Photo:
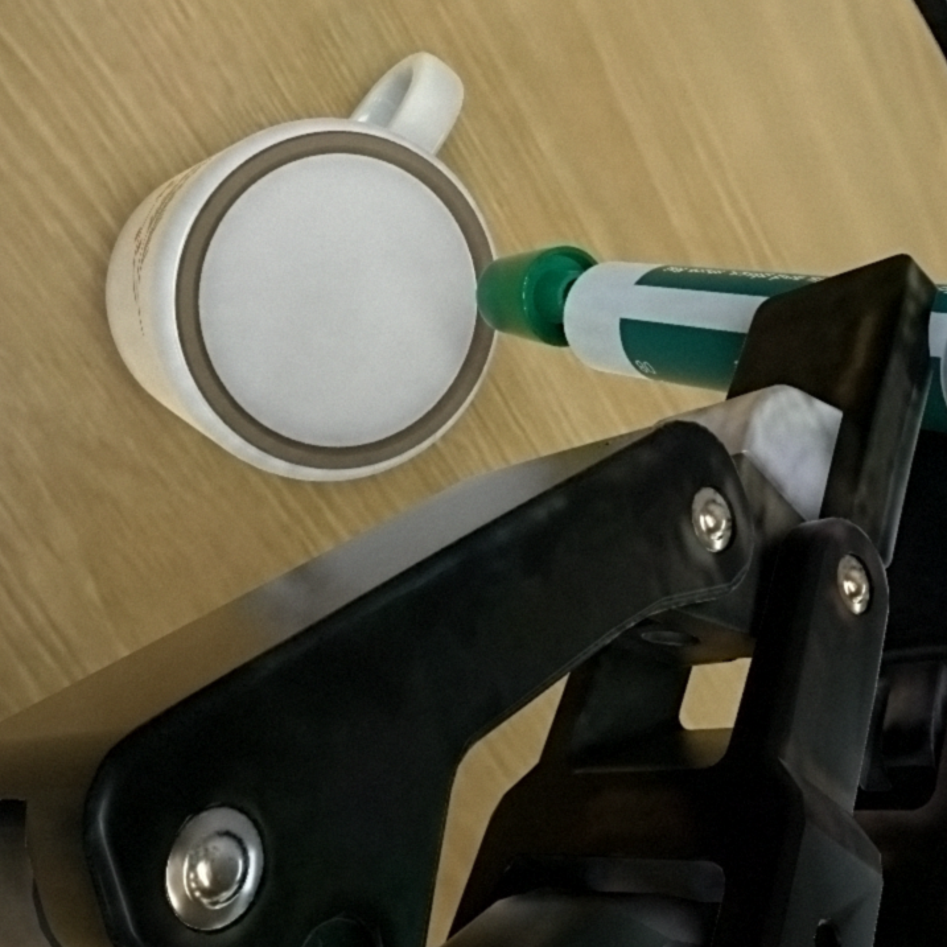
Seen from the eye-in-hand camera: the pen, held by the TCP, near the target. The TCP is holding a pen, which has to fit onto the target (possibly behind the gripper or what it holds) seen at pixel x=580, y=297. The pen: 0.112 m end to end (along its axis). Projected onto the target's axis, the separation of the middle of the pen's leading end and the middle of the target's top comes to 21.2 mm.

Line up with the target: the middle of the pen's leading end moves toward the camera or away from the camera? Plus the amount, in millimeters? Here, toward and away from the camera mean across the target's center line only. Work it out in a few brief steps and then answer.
Leading end at (610, 316), target at (580, 297)
Gap along the axis ≈ 21.2 mm
Pushed straight on, it lands at (548, 312)
Its miss has a component of 31.6 px toward the camera
Scale that way ≈ 4.81 px/mm
Offset = 31.6 / 4.81 = 6.6 mm
Answer: 6.6 mm away
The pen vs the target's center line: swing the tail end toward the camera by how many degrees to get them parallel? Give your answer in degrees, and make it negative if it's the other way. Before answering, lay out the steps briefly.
Leading end at (610, 316)
50 mm back along its center line: (805, 341)
If it were straight, that would be at (810, 329)
The difference has a component of 4.2 px toward the camera
At about 5.93 px/mm, that's 4.2 / 5.93 = 0.7 mm
Its tail end leans asin(0.7 / 50) = 1° that way, so its leading end points away from the camera
Answer: -1
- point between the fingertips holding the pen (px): (897, 351)
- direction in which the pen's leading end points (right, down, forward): [-0.47, -0.05, 0.88]
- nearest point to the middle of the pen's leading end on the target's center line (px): (644, 299)
